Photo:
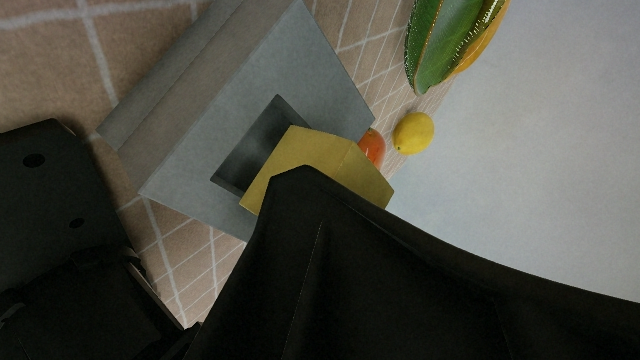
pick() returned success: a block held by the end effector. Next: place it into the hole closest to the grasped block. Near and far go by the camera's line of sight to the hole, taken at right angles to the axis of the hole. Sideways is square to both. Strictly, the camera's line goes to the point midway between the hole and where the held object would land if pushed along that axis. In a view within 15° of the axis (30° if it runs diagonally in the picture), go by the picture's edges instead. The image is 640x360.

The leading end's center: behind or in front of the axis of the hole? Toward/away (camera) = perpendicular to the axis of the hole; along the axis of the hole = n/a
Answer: Behind

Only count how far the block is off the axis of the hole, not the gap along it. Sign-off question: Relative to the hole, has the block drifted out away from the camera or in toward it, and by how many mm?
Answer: Out away from the camera, 8.0 mm

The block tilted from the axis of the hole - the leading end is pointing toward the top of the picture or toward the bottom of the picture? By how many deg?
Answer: Down, 8°

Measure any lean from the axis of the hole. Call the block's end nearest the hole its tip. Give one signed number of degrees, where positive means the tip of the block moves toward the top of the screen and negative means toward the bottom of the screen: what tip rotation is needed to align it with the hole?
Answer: 8

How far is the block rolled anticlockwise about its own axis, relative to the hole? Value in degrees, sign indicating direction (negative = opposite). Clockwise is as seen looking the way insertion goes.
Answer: 0

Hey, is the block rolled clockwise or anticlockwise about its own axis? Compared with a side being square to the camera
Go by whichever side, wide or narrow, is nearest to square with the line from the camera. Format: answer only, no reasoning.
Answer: Clockwise
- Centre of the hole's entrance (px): (278, 162)
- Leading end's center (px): (292, 183)
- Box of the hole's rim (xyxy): [208, 91, 331, 220]
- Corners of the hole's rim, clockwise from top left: (278, 91), (331, 150), (277, 220), (208, 179)
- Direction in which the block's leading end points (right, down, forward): [-0.69, -0.27, 0.67]
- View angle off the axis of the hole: 39°
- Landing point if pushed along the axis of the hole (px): (285, 178)
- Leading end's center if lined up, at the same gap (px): (285, 167)
